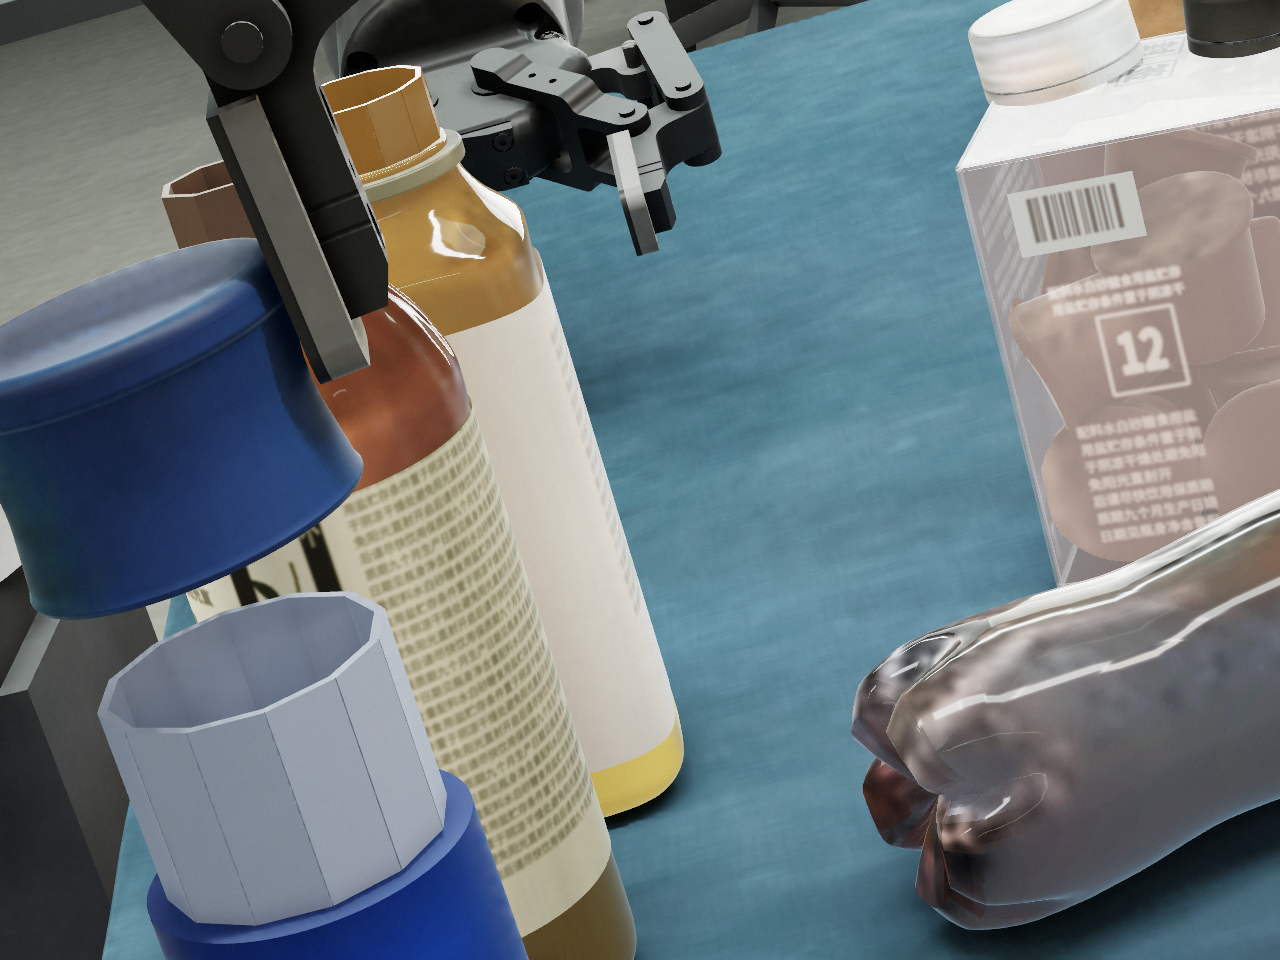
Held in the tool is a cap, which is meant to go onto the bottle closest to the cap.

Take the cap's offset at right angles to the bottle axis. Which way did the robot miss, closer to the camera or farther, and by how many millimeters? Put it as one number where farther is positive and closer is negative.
+3.4 mm

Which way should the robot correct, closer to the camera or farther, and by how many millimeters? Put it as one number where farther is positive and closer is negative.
-3.4 mm

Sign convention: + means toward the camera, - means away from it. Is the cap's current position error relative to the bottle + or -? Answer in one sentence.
The error is -.

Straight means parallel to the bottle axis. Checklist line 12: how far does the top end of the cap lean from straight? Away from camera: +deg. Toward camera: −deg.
3°

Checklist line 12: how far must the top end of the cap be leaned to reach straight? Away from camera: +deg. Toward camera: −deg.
-3°

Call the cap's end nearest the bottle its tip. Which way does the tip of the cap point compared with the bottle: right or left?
Right
